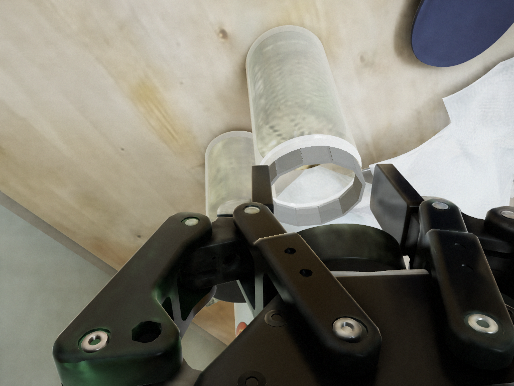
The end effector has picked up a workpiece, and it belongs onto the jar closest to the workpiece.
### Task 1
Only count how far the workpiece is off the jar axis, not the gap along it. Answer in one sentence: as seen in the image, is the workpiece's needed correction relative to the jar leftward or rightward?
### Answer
Its needed correction is leftward.

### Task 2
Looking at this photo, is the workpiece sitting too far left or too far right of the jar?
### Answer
It's sitting too far right.

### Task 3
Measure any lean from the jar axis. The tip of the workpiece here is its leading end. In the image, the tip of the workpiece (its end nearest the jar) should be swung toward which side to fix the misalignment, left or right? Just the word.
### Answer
left

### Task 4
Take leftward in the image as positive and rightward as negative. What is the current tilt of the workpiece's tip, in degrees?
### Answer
-4°

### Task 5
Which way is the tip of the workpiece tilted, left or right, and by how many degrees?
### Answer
Right, 4 degrees

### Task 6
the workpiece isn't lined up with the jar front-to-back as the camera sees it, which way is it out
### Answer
forward, toward the camera
